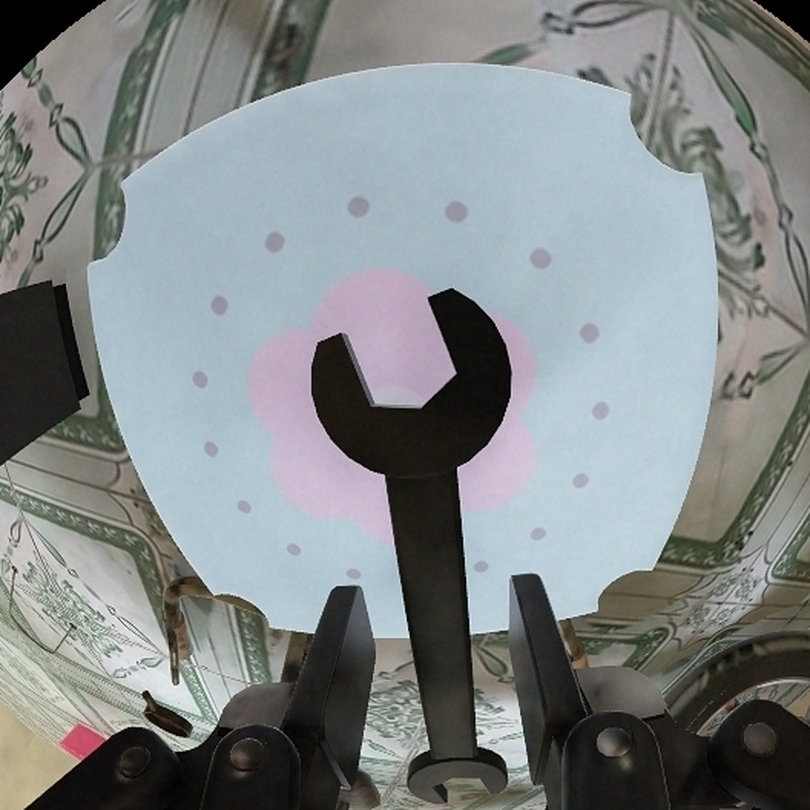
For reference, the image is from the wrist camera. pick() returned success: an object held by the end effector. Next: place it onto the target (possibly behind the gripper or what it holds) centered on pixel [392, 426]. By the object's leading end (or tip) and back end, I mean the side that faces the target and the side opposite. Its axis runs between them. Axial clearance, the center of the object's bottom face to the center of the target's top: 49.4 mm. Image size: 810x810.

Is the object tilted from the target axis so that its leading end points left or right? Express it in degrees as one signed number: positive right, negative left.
+2
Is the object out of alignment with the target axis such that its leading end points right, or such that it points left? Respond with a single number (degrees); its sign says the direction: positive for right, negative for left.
+2
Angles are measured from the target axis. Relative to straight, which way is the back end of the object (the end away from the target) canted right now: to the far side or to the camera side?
Camera side
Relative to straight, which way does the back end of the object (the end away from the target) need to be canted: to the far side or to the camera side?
Far side
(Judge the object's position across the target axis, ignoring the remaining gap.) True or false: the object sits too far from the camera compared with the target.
True
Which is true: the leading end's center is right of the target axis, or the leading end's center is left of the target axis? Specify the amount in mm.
right, 17 mm
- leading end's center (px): (445, 636)
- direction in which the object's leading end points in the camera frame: [0.03, -0.29, 0.96]
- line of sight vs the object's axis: 39°
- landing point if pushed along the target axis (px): (443, 508)
